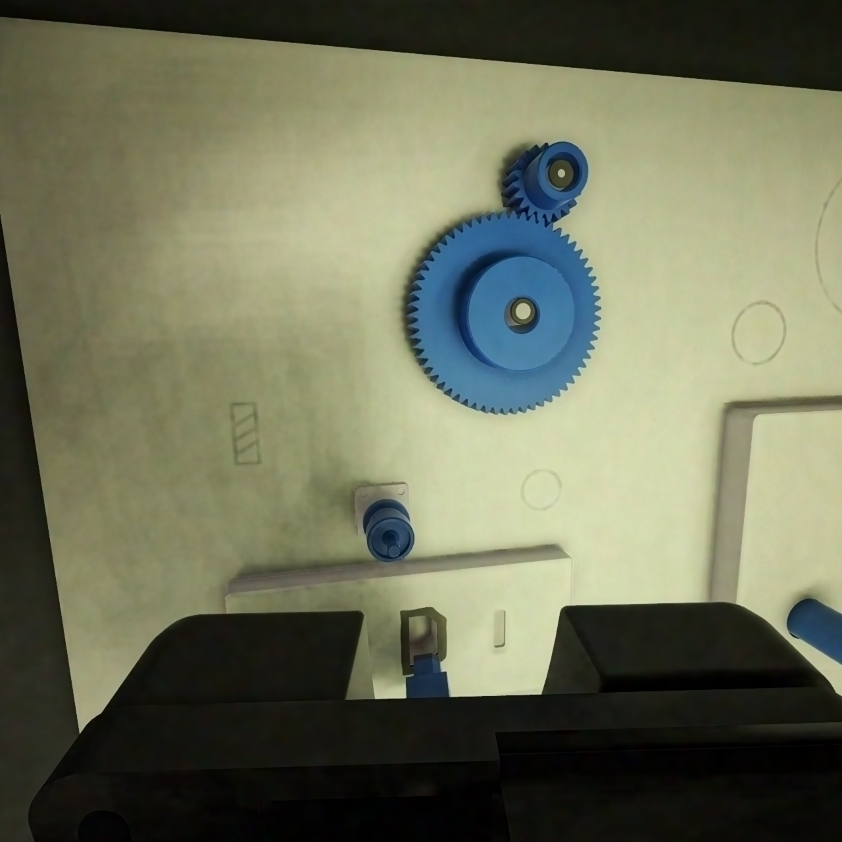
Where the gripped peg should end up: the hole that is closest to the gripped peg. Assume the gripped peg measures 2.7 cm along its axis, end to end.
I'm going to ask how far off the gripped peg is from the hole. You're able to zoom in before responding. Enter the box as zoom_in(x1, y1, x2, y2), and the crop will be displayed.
zoom_in(360, 590, 510, 740)
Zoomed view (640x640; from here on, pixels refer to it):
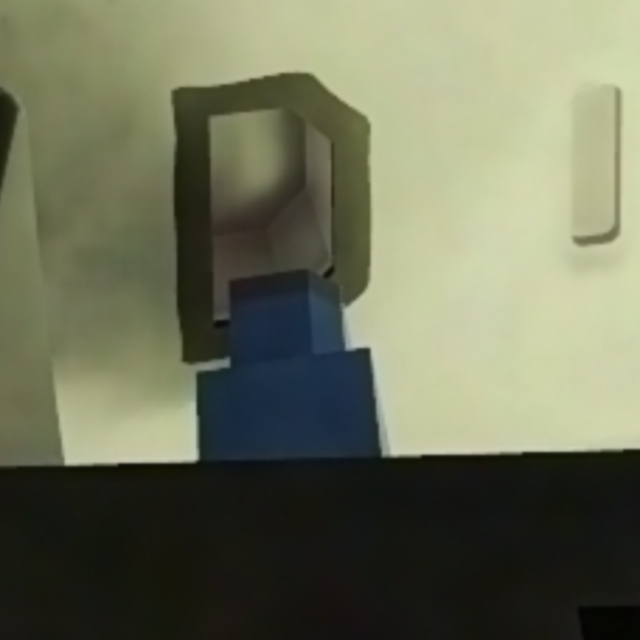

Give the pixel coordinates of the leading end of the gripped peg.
[300, 359]

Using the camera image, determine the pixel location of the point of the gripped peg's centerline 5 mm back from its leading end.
[303, 413]

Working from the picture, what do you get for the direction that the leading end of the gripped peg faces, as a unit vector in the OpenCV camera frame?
[-0.03, -0.29, 0.96]

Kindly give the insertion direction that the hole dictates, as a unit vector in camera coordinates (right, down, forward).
[-0.18, -0.15, 0.97]

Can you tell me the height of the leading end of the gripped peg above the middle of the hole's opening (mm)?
9.4 mm

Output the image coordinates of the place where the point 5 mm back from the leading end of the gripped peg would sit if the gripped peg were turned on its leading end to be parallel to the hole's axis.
[314, 405]

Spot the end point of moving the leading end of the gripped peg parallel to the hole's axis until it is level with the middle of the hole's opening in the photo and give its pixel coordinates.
[277, 280]

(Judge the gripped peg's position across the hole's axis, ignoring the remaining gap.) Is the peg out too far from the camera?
Yes

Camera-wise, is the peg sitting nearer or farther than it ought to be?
farther

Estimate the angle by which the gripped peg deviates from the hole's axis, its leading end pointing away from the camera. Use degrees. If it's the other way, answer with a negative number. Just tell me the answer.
-5

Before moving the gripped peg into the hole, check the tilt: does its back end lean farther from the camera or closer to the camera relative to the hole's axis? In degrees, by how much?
farther, 5°

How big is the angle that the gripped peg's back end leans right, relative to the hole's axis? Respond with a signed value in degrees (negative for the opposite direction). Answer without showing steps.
-11

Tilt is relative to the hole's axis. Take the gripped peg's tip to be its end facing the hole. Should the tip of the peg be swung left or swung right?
It should be swung left.
